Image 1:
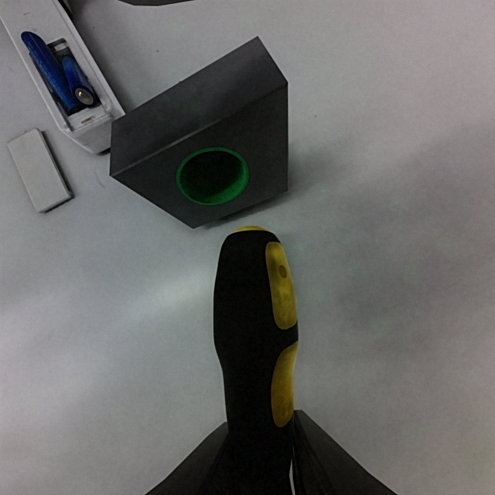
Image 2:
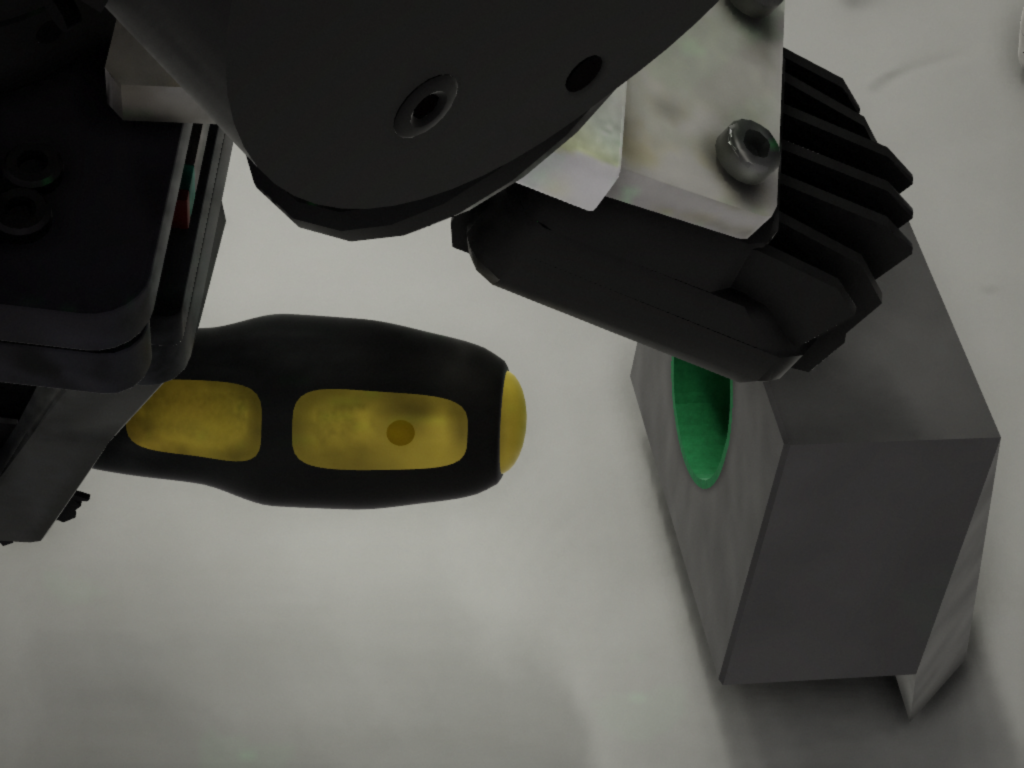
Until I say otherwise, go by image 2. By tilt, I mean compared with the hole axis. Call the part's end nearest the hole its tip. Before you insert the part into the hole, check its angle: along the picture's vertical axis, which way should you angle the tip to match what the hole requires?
Up
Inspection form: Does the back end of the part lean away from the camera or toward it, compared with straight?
The back end leans 16° away from the camera.
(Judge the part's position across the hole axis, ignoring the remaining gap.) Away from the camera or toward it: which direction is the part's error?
Toward the camera.
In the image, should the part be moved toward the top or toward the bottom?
Top
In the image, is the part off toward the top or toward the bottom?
Bottom
